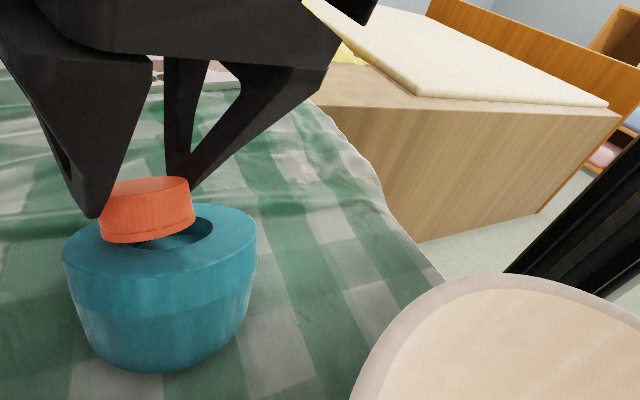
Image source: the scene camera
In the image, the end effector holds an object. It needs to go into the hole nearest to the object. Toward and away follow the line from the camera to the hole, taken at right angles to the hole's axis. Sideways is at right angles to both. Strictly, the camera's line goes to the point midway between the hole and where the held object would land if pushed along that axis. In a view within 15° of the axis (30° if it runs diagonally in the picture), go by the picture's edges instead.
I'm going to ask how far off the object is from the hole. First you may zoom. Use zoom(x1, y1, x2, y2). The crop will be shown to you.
zoom(20, 110, 250, 340)
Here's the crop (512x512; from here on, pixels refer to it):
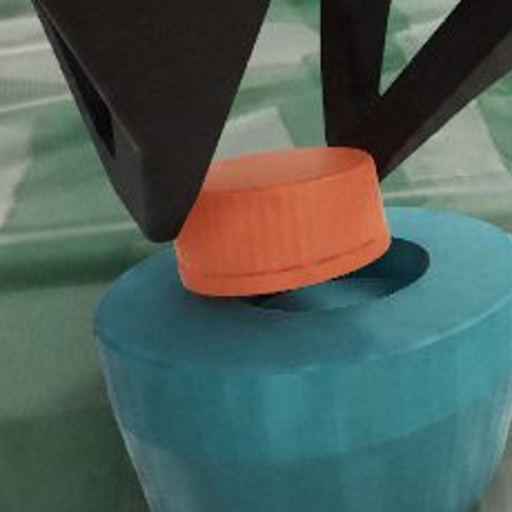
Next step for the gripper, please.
Tilt the object's tail end 4 degrees to the right and 4 degrees nearer to the camera, pivoting on its leading end. Move the object 6 mm to the right and 1 mm further from the camera. Then guide it straight in.
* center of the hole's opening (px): (333, 267)
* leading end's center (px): (292, 256)
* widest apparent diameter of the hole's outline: 206 px
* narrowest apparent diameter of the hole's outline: 72 px
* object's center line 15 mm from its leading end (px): (274, 174)
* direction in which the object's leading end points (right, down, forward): [0.05, 0.96, 0.29]
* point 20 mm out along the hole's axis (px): (321, 162)
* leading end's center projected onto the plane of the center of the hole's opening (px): (294, 274)
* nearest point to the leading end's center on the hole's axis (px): (331, 250)
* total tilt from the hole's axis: 6 degrees
